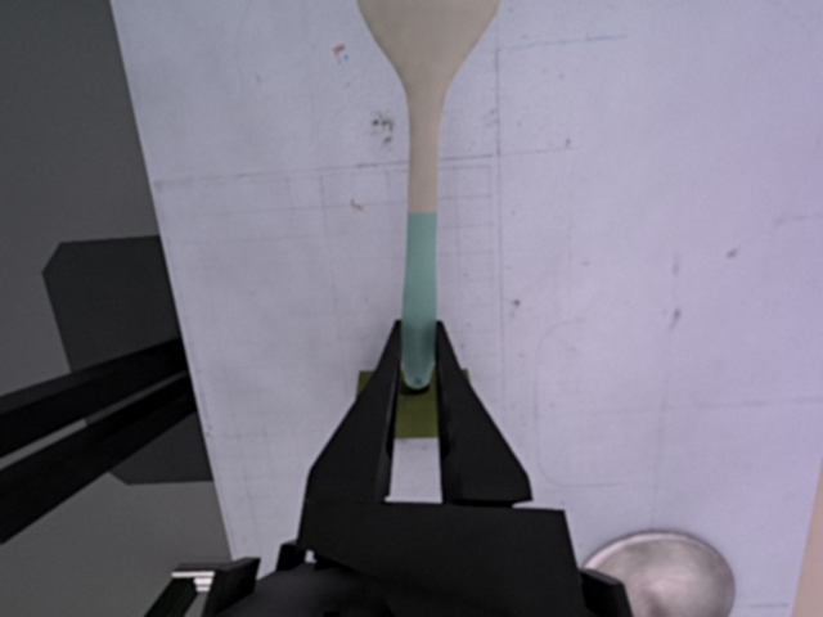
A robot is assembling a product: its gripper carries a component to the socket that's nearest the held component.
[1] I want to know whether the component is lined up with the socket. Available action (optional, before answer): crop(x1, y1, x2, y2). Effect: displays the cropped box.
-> crop(320, 300, 470, 450)
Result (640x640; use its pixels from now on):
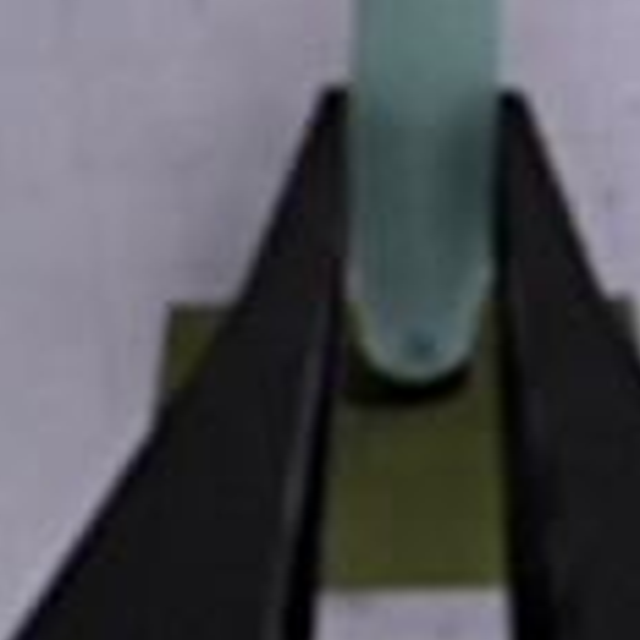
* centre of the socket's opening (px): (393, 374)
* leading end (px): (415, 371)
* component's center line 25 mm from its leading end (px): (419, 252)
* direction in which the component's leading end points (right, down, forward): [-0.01, 0.79, 0.61]
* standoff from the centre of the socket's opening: 7 mm
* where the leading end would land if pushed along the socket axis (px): (414, 401)
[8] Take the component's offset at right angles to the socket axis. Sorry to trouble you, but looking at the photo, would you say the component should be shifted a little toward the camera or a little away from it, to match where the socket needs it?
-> away
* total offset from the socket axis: 6 mm
